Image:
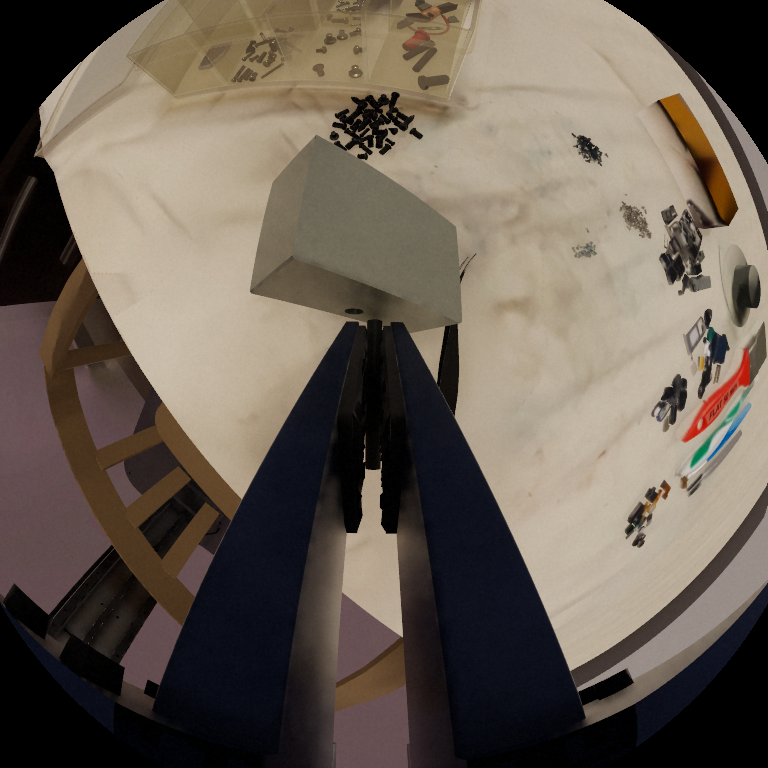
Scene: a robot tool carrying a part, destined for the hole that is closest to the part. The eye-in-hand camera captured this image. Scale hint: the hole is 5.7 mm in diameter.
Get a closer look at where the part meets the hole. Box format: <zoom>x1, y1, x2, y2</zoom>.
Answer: <zoom>290, 280, 430, 420</zoom>
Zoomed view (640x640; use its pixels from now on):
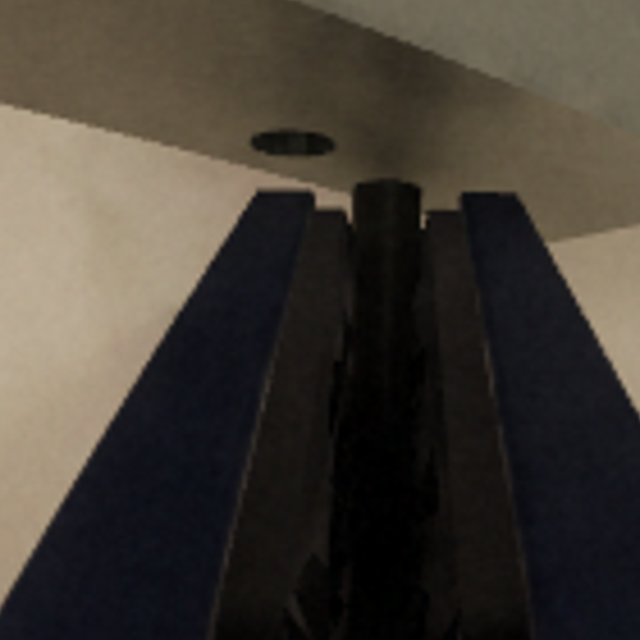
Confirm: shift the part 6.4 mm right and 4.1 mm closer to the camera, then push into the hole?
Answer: Not yet. That move goes the wrong way. Shift the part 6.4 mm left and 4.1 mm closer to the camera. Then guide it straight in.
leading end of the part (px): (387, 189)
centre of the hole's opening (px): (292, 144)
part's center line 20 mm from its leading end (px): (383, 483)
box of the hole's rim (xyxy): [249, 129, 336, 157]
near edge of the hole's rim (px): (291, 129)
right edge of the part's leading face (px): (422, 190)
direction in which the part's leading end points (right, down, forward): [0.01, -1.00, 0.08]
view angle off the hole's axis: 71.5°
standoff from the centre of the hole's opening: 1.7 mm
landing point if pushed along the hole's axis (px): (388, 166)
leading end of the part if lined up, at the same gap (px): (291, 168)
